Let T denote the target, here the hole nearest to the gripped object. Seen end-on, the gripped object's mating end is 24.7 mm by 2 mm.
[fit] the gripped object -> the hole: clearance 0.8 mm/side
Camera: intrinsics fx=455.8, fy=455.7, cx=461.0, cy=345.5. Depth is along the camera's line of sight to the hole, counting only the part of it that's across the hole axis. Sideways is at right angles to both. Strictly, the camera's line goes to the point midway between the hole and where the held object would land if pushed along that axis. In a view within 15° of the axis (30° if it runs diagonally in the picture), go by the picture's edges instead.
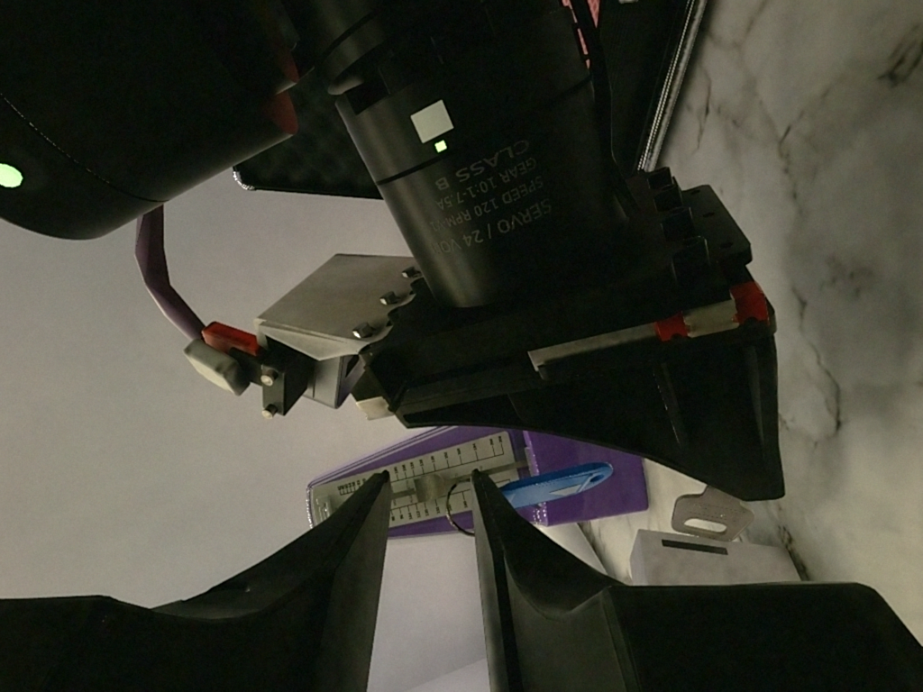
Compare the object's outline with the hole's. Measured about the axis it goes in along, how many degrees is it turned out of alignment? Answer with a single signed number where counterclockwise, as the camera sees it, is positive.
-3 degrees

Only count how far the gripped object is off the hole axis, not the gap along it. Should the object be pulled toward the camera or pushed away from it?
pushed

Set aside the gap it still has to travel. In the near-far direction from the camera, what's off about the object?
It's too near the camera.

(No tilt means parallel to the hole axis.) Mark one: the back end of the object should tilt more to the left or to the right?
left

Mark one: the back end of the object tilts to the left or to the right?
right

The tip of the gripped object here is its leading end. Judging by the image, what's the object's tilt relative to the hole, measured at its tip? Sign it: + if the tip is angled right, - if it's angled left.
-4°
